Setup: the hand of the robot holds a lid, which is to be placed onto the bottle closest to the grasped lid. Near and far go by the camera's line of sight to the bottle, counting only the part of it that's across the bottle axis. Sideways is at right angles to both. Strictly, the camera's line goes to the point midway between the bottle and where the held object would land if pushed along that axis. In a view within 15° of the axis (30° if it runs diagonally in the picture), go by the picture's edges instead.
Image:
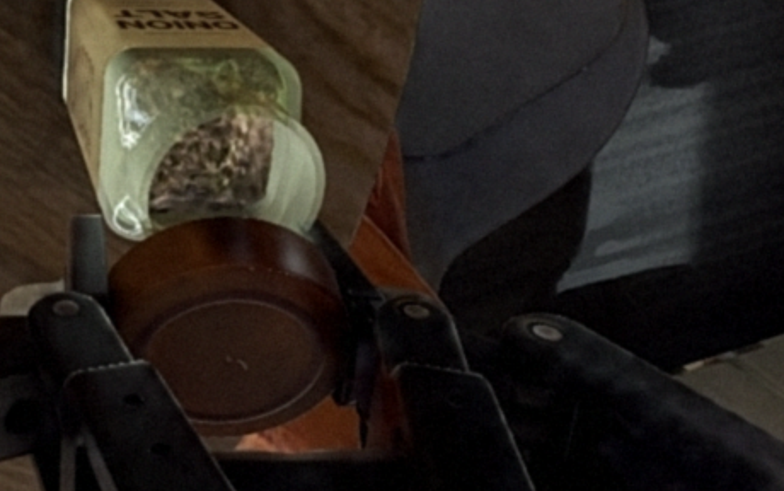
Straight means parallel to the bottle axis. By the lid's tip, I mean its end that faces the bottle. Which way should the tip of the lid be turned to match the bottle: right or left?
Left

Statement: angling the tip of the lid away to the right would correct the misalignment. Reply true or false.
false

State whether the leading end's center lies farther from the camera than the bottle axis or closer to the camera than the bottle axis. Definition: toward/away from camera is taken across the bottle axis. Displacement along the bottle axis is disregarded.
farther

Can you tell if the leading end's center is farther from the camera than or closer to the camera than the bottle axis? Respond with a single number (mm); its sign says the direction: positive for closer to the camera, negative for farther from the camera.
-10.5

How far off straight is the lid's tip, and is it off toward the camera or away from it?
6°, toward the camera

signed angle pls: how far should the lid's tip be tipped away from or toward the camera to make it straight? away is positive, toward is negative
+6°

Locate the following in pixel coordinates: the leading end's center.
(217, 308)

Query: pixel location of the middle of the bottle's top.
(233, 195)

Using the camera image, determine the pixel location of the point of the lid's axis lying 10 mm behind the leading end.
(225, 351)

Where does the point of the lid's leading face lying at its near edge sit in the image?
(163, 228)

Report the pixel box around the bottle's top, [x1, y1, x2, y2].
[139, 105, 325, 279]

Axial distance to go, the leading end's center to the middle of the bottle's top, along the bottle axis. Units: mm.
13.7 mm

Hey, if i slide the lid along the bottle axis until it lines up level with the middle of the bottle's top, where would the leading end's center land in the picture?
(197, 267)

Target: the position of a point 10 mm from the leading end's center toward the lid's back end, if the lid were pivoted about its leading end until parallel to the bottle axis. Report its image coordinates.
(234, 342)

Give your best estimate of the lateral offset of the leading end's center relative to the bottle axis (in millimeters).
17.1
